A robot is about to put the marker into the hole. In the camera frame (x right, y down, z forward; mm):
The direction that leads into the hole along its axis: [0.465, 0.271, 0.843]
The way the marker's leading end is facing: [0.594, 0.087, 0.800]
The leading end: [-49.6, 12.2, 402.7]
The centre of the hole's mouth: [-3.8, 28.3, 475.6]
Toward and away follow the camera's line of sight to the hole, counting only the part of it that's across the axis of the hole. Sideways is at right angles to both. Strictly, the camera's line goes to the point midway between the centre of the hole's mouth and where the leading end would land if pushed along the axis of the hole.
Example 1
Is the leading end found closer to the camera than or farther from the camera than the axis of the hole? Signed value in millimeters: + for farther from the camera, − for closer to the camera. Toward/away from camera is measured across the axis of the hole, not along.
2.1

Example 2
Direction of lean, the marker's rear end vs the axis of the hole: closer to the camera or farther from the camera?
Farther

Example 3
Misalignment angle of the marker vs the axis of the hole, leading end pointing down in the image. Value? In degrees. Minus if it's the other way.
-12.5

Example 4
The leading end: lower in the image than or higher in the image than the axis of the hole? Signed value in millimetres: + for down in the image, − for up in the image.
8.9
